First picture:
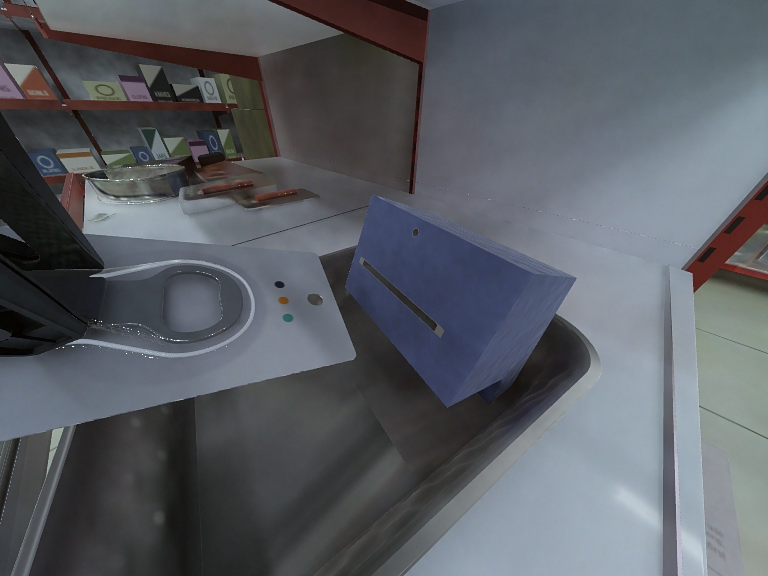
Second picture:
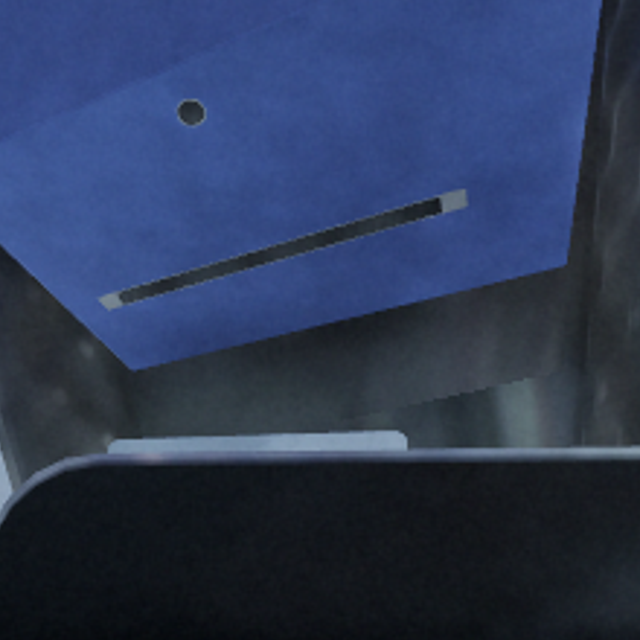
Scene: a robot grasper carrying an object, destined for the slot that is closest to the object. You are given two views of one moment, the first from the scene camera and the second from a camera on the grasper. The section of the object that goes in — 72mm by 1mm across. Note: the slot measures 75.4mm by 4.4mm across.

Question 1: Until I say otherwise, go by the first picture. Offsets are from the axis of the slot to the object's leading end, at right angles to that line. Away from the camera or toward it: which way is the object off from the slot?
away
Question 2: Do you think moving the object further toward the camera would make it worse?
No
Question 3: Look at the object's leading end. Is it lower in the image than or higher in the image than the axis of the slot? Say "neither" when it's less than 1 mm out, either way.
Lower
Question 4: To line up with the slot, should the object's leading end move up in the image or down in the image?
Up
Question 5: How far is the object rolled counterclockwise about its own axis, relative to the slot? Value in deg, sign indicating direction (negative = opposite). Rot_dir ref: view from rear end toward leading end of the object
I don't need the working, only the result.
-19
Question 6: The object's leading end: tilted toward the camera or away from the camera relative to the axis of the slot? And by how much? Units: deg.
0 degrees
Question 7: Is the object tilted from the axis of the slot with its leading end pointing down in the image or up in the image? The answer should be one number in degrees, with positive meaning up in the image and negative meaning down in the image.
0
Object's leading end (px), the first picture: (334, 298)
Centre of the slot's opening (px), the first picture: (393, 289)
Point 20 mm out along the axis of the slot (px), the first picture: (366, 289)
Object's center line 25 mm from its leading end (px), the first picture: (287, 300)
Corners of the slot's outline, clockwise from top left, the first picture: (364, 259), (437, 324), (434, 331), (362, 264)
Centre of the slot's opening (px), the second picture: (264, 256)
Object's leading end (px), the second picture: (255, 436)
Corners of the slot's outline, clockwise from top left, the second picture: (114, 293), (440, 196), (442, 212), (124, 304)
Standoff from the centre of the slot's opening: 0.0345 m
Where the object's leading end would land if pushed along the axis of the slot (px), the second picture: (255, 289)
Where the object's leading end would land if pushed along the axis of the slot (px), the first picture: (383, 297)
